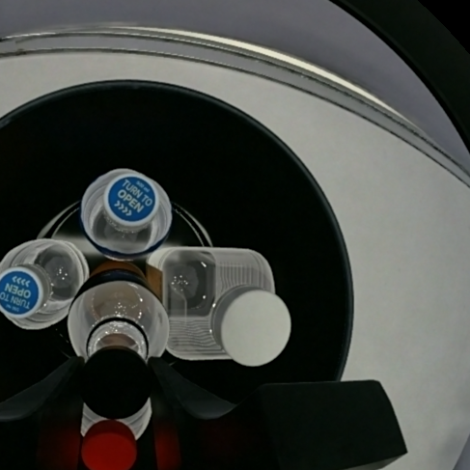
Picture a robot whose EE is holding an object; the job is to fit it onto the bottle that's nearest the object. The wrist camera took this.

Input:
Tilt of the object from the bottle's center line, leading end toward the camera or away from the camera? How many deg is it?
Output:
Away, 9.5°

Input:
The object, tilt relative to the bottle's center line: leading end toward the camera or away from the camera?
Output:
Away

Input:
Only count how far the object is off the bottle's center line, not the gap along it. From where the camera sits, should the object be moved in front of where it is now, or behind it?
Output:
in front

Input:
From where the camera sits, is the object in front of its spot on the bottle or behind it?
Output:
behind
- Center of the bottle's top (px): (116, 356)
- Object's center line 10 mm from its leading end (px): (115, 384)
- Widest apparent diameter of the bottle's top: 55 px
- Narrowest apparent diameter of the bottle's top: 51 px
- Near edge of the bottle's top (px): (118, 329)
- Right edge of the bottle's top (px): (144, 357)
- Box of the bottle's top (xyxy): [89, 329, 144, 381]
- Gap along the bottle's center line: 9 mm
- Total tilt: 9.5°
